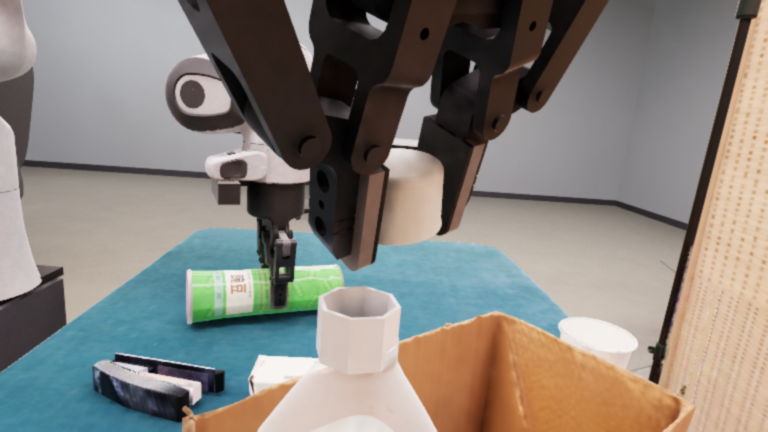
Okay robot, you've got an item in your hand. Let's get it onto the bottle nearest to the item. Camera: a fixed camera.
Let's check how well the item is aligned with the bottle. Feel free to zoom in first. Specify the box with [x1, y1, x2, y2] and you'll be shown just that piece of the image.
[240, 90, 490, 340]
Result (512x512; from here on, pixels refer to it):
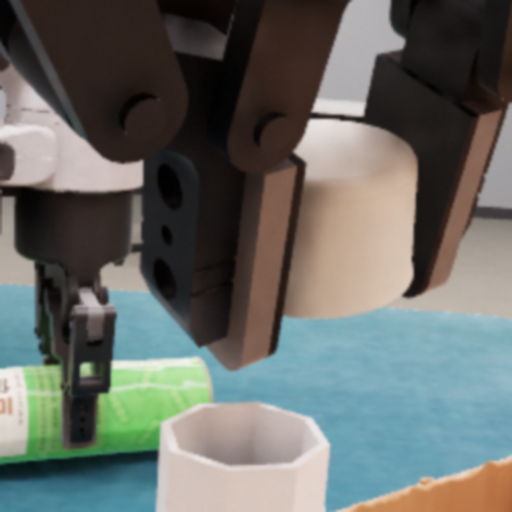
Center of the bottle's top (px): (244, 432)
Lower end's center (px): (314, 269)
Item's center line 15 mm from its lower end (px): (315, 185)
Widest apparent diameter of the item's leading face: 196 px
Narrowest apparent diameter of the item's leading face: 91 px
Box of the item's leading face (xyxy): [216, 228, 412, 319]
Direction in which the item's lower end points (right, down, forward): [0.00, 0.89, 0.45]
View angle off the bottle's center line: 66°
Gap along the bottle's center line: 23 mm
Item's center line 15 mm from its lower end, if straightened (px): (322, 180)
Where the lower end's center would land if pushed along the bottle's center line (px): (302, 400)

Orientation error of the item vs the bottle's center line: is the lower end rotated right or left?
Right

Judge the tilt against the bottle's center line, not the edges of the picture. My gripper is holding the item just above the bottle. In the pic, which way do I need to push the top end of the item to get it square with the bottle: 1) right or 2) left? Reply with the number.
1

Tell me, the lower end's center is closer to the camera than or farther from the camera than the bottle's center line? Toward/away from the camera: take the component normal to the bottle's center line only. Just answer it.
Farther

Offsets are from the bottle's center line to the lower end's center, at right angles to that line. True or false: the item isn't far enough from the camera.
False

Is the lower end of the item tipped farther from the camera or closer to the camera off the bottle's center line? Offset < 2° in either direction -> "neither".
Farther

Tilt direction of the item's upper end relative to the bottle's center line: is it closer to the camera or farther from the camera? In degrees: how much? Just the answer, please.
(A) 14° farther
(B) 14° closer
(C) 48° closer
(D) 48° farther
B
